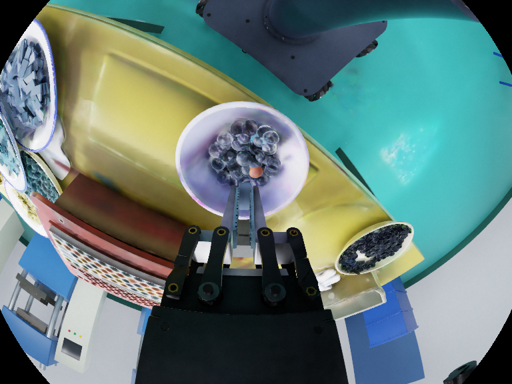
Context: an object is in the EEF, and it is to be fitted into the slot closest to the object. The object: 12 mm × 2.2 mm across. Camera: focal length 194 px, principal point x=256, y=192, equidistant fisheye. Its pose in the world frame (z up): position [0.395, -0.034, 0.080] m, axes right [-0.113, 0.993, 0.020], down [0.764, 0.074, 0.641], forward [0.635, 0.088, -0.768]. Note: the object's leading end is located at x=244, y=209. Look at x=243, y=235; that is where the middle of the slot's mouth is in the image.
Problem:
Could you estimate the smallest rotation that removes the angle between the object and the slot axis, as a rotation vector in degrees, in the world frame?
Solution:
[0, 2, -3]
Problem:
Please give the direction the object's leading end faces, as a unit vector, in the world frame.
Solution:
[1.00, 0.05, 0.03]
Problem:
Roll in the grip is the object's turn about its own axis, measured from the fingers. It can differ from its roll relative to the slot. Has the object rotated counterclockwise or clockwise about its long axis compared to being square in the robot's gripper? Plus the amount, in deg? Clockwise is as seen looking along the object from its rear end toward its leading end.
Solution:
Unclear from this view: somewhere between 14° clockwise and 16° counterclockwise. A closer look or another angle would help.
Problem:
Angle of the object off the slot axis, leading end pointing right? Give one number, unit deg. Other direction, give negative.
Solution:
3
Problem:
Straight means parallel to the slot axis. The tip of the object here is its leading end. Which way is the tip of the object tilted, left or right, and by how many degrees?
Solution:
Right, 3 degrees
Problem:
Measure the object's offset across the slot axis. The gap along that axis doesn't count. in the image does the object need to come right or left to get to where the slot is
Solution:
right
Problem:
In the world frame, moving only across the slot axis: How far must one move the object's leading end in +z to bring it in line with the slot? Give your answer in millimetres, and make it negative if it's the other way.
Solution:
4.1
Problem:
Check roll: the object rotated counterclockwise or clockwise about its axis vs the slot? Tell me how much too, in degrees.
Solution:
Can't tell exactly from this view: probably between 11° clockwise and 19° counterclockwise. I'd look again from closer, or from another side.
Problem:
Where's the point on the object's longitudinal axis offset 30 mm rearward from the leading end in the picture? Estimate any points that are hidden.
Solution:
x=244, y=186
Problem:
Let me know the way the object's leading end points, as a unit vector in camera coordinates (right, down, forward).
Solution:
[-0.06, 0.78, 0.62]
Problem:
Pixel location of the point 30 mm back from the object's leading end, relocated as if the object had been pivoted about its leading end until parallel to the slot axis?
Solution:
x=246, y=187
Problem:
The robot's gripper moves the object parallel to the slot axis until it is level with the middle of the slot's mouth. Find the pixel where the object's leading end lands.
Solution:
x=241, y=232
